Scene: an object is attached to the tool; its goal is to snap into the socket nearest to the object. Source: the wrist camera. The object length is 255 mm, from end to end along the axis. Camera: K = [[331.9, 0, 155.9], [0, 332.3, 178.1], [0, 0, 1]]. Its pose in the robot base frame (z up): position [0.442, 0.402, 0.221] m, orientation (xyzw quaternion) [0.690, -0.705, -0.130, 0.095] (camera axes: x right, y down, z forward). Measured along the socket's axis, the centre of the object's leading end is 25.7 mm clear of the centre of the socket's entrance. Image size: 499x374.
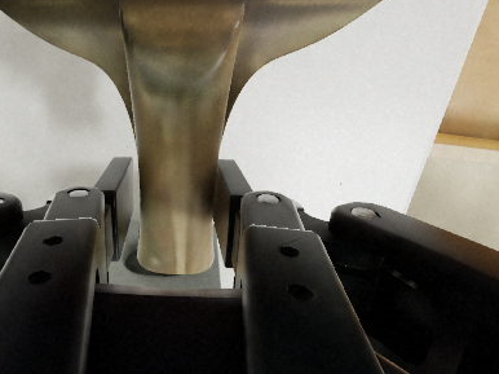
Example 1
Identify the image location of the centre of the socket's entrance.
(157,252)
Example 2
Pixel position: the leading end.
(174,255)
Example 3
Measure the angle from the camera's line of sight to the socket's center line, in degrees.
31.1
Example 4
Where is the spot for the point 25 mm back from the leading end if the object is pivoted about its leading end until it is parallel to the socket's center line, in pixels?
(177,220)
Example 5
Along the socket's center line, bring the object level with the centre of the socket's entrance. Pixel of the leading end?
(172,282)
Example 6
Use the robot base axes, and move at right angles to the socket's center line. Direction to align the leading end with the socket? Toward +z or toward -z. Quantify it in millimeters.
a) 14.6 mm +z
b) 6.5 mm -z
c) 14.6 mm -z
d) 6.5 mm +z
c
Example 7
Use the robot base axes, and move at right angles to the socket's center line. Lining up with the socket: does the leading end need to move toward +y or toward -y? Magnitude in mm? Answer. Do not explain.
7.7 mm +y
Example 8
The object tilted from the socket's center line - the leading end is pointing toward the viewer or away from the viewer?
Toward
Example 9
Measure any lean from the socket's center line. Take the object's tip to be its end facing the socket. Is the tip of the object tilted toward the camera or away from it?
toward
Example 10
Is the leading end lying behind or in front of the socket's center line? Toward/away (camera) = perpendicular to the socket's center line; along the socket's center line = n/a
In front
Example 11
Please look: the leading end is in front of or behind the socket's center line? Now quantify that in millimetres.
16.6 mm in front
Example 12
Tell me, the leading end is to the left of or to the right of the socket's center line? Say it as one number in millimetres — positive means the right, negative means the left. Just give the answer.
8.1
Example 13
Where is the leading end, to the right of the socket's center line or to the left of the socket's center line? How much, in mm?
8.1 mm right
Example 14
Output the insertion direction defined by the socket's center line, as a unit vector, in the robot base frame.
[-0.88, 0.05, -0.47]
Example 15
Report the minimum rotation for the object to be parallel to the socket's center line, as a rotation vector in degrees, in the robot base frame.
[0, -5, -1]
